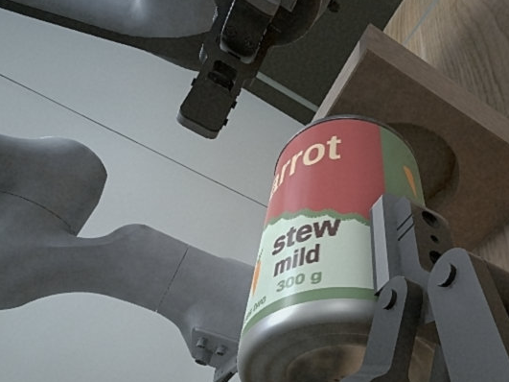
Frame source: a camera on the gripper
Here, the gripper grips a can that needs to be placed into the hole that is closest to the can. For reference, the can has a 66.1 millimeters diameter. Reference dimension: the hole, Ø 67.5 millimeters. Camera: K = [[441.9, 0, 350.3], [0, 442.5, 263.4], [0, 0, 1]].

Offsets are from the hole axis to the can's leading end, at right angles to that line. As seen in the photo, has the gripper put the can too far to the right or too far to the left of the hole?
It has put it too far to the left.

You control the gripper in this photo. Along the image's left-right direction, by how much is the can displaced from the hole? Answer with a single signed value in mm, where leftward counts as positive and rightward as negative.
+23.7 mm

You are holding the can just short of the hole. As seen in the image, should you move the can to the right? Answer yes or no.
Yes

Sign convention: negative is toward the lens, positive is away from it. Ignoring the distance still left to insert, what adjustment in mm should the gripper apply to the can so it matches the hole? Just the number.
19.9

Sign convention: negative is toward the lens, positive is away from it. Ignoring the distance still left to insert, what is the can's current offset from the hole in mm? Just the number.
-19.9

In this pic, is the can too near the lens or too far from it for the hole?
Too near

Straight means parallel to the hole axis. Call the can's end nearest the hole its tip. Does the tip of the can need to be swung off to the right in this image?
Yes.

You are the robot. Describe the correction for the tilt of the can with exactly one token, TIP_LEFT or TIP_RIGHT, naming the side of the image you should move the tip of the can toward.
TIP_RIGHT
